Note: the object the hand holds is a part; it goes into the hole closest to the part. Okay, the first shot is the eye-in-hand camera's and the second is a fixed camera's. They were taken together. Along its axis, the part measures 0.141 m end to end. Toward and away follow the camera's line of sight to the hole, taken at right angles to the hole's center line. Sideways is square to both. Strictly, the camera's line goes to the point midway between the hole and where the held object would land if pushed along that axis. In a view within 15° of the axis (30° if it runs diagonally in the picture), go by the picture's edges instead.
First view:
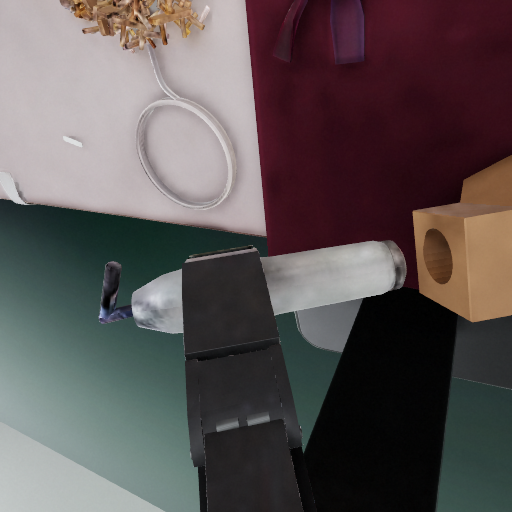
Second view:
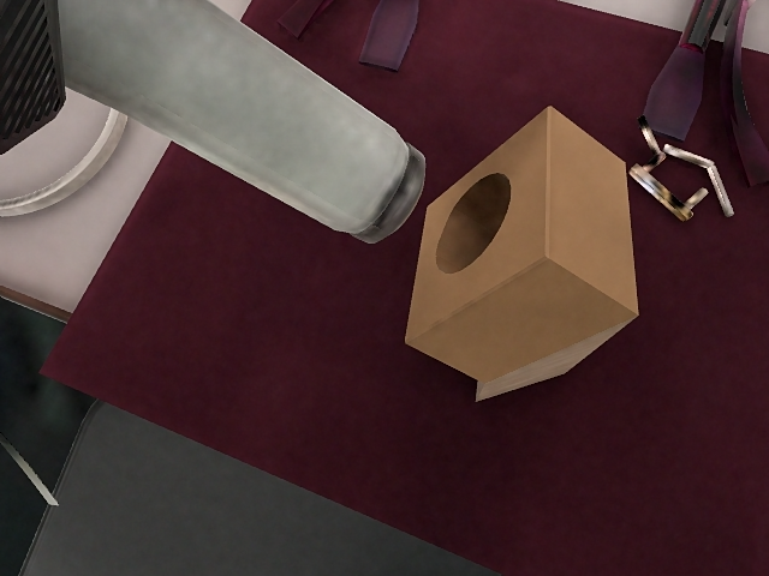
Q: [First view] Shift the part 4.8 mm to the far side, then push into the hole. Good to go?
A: Not yet. That move goes the wrong way. Move the part 4.8 mm to the near side. Then push it straight in.
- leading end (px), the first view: [398, 263]
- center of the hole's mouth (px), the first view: [436, 256]
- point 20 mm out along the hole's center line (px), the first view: [394, 263]
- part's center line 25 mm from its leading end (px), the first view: [346, 272]
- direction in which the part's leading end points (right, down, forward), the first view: [0.98, -0.17, 0.05]
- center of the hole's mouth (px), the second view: [471, 223]
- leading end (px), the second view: [402, 203]
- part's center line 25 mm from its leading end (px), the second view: [306, 144]
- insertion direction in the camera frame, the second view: [0.82, 0.44, 0.38]
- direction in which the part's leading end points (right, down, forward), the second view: [0.81, 0.44, 0.38]
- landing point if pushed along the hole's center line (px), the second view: [457, 237]
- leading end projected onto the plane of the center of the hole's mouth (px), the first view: [431, 257]
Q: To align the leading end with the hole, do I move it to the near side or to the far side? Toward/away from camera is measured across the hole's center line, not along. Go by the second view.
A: near side
